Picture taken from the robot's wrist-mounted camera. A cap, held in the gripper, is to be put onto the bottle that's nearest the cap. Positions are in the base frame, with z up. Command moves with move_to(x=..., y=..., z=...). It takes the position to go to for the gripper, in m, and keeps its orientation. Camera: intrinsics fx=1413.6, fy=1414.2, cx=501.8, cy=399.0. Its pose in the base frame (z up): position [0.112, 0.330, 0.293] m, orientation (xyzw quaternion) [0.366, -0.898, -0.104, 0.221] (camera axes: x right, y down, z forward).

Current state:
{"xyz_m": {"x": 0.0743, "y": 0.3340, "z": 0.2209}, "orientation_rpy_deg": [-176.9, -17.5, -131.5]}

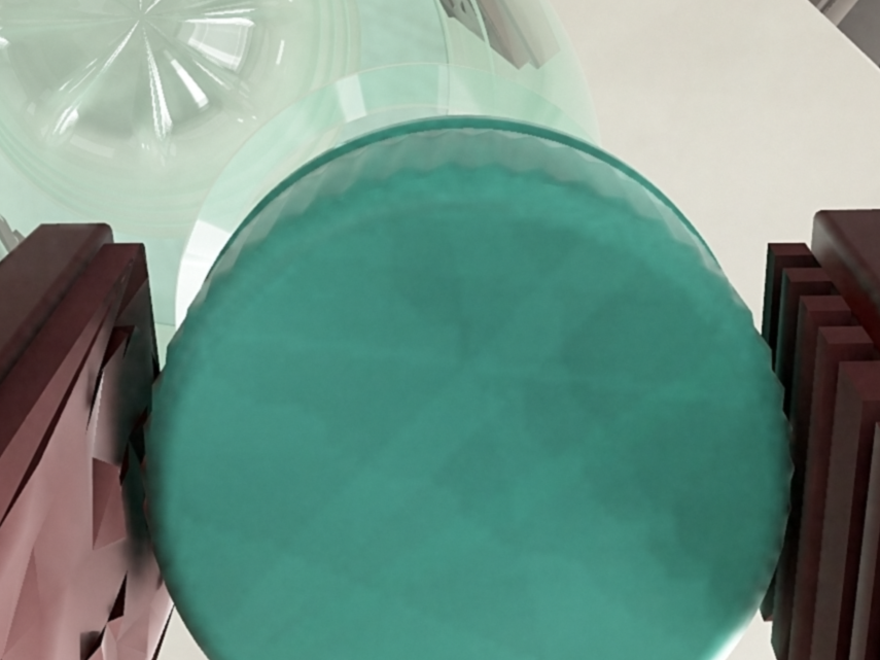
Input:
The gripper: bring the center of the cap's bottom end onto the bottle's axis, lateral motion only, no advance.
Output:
move_to(x=0.0735, y=0.3325, z=0.2209)
